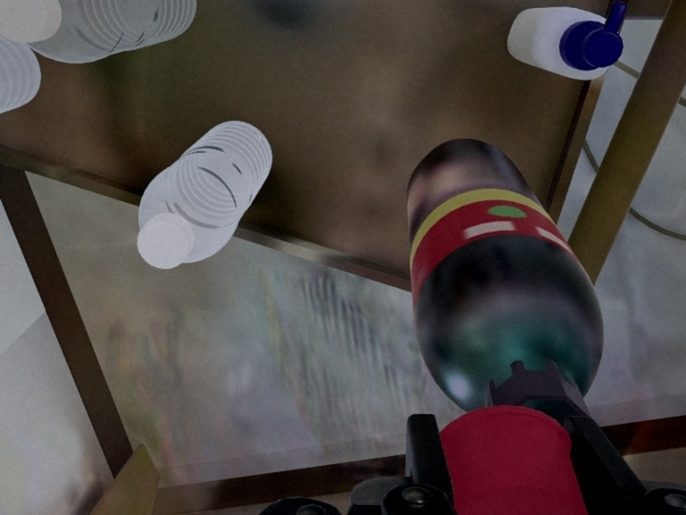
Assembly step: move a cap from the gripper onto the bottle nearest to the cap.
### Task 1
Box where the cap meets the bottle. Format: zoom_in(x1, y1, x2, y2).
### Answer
zoom_in(310, 215, 610, 515)
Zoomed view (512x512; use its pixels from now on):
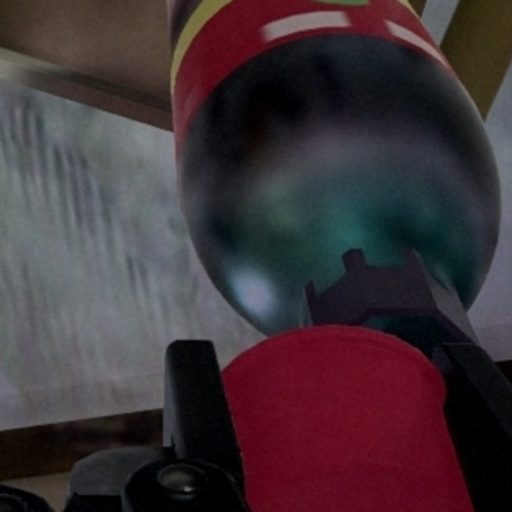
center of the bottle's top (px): (396, 376)
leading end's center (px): (324, 414)
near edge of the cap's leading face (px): (295, 326)
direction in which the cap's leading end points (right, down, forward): [0.04, -0.51, 0.86]
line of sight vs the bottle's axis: 38°
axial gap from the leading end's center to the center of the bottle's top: 19.5 mm
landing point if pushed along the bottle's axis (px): (303, 331)
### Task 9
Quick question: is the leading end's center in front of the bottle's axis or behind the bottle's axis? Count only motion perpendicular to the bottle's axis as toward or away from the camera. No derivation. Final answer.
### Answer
in front
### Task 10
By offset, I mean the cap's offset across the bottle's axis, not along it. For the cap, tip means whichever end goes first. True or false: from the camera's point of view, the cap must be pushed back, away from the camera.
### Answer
True
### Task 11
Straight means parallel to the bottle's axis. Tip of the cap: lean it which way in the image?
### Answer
Left
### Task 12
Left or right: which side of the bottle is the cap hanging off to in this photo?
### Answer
left
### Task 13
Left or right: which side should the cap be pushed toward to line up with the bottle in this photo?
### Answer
right
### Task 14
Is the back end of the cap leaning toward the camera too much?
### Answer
No
